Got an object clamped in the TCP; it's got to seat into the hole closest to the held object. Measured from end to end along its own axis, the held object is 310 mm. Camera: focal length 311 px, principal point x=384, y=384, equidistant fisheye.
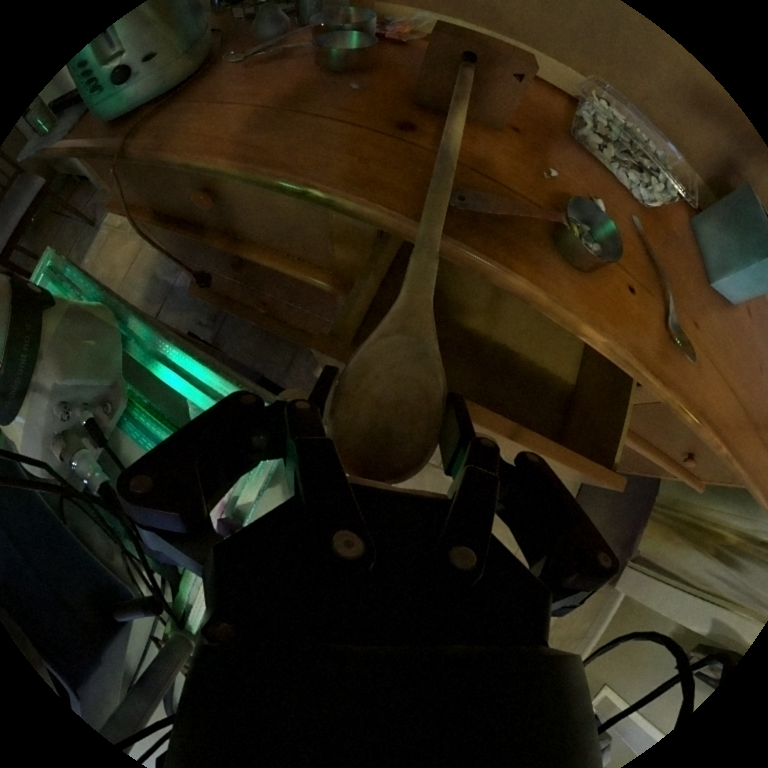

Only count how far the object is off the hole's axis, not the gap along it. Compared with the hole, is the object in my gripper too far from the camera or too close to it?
It's too far from the camera.

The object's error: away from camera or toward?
Away from the camera.

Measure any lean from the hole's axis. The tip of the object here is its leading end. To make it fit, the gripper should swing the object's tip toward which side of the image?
Left

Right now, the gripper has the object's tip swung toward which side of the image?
Right

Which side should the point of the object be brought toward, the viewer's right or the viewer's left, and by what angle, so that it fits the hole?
The viewer's left, 2°

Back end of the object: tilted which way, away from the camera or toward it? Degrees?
Away from the camera, 8°

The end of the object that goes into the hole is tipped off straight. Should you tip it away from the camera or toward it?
away
